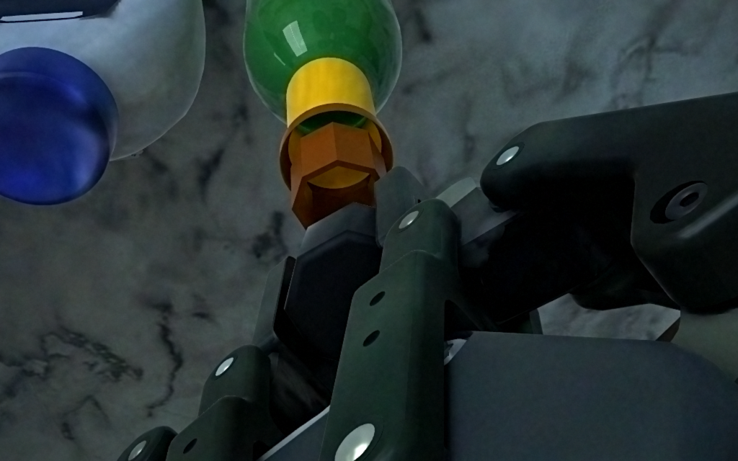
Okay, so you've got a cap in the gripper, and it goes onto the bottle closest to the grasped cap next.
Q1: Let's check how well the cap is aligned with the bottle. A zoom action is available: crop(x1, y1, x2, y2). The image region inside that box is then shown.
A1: crop(190, 100, 460, 370)
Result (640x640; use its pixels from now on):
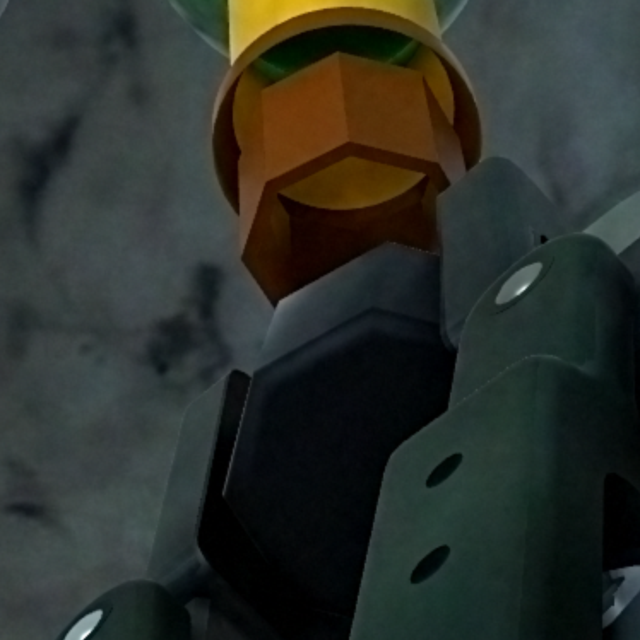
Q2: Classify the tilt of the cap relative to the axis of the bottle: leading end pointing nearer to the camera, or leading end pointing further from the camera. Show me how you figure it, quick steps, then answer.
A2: If it were straight, the cap would be seen about 36° from end-on
It's seen about 20° from end-on
Its back end leans 36 - 20 = 16° nearer to the camera, so its leading end points further from the camera
=> further
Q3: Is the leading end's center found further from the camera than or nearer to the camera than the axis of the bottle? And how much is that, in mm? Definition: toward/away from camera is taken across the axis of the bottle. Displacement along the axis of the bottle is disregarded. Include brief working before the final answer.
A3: Leading end at (410, 387), bottle at (360, 245)
Gap along the axis ≈ 18.3 mm
Pushed straight on, it lands at (393, 272)
Its miss has a component of 30.9 px further from the camera
Scale that way ≈ 9.1 px/mm
Offset = 30.9 / 9.1 = 3.4 mm
=> 3.4 mm further
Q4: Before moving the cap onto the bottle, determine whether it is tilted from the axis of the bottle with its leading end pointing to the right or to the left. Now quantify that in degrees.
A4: 6° right
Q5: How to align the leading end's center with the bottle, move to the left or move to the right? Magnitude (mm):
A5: 2.7 mm left
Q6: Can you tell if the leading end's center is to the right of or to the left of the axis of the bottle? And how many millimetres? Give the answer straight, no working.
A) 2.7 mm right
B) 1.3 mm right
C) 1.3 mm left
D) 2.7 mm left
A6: A
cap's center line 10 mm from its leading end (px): (404, 429)
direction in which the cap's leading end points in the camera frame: [0.04, -0.30, 0.95]
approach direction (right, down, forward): [-0.09, -0.55, 0.83]
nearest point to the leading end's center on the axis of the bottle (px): (374, 359)
